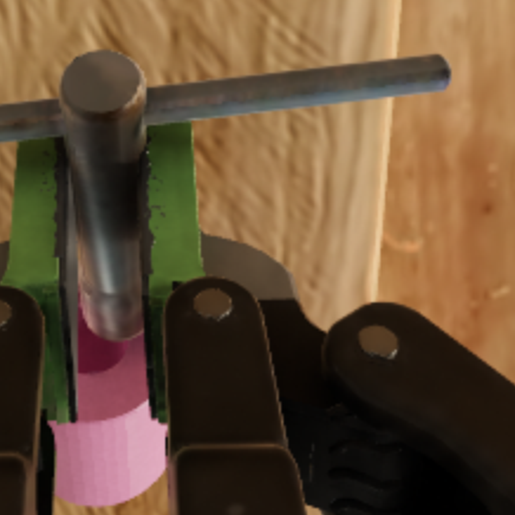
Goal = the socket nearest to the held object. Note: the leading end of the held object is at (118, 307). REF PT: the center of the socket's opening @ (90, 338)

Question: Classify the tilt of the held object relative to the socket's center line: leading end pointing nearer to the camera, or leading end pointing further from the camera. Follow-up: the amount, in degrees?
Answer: 12° further
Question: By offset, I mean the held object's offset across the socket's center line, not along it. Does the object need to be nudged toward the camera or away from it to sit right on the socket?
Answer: Toward it
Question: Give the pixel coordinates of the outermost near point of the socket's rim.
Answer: (92, 374)
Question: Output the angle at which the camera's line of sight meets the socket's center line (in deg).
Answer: 34
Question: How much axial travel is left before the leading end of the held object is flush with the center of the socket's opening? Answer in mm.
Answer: 3.0 mm
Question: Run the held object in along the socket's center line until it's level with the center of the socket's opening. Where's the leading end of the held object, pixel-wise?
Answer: (118, 316)
